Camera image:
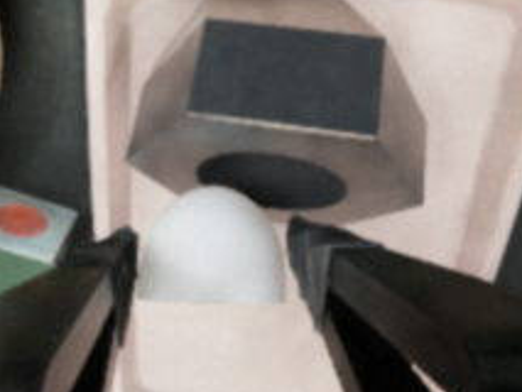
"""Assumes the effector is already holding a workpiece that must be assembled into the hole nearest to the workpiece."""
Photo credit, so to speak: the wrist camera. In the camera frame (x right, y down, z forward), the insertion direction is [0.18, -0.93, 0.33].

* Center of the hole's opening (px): [269, 184]
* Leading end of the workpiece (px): [213, 186]
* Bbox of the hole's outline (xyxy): [195, 152, 347, 210]
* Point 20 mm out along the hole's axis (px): [258, 255]
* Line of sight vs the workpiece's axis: 80°
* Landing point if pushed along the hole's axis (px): [216, 172]
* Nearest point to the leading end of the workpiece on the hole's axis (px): [267, 198]
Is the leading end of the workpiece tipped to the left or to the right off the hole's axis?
Left
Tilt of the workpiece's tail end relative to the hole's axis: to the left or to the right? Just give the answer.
Right
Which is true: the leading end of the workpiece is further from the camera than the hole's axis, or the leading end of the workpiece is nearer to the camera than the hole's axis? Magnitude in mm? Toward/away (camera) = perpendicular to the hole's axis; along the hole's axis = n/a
Nearer, 2.7 mm
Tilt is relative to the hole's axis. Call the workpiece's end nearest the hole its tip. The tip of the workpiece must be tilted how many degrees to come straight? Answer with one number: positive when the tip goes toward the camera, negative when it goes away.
-10°
